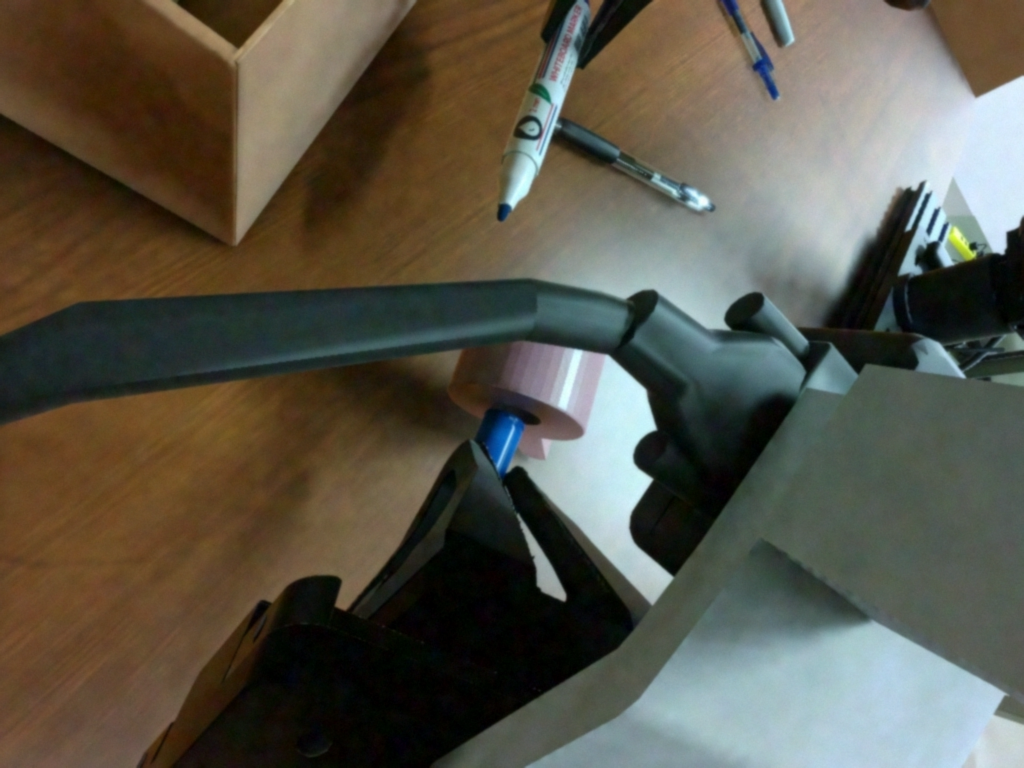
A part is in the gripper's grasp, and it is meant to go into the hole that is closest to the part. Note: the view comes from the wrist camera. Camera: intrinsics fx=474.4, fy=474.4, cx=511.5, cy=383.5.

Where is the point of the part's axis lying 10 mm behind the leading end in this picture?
[494, 444]

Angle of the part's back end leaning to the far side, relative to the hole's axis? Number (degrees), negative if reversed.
-7

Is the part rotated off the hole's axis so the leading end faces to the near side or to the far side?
far side

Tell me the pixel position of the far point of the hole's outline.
[512, 421]

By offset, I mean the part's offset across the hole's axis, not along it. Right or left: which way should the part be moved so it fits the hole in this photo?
right

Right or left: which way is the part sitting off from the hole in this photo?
left

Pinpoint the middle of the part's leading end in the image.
[504, 419]

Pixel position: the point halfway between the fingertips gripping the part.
[483, 460]

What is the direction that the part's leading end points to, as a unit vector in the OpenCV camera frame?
[0.36, -0.83, 0.43]

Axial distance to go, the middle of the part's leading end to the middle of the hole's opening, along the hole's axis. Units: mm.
4.0 mm

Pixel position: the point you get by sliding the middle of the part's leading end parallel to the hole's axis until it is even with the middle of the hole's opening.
[508, 409]

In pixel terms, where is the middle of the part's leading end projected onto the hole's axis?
[511, 424]

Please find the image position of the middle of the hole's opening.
[514, 414]
